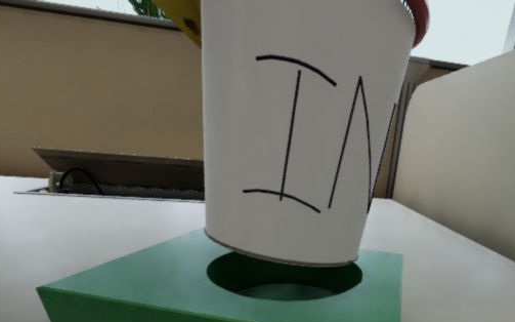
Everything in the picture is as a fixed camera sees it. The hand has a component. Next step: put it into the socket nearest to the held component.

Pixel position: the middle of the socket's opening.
[287, 267]

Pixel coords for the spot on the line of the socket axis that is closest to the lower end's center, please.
[287, 243]

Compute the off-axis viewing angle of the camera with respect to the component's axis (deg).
77

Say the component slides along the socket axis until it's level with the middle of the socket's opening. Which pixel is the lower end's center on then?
[285, 267]

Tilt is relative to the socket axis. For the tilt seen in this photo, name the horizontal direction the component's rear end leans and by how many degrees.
Right, 8°

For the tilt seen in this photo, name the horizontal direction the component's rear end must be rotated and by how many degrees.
Left, 8°

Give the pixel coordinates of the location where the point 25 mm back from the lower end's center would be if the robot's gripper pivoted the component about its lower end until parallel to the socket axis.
[284, 193]

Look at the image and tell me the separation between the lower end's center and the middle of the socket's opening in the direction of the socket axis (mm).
13.5

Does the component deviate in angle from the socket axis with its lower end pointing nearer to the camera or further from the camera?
Nearer

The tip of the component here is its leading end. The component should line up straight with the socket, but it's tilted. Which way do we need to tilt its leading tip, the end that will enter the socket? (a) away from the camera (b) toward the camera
a

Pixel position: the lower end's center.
[285, 243]

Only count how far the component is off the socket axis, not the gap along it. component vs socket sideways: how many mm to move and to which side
1.4 mm, right

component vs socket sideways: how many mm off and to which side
1.4 mm, left
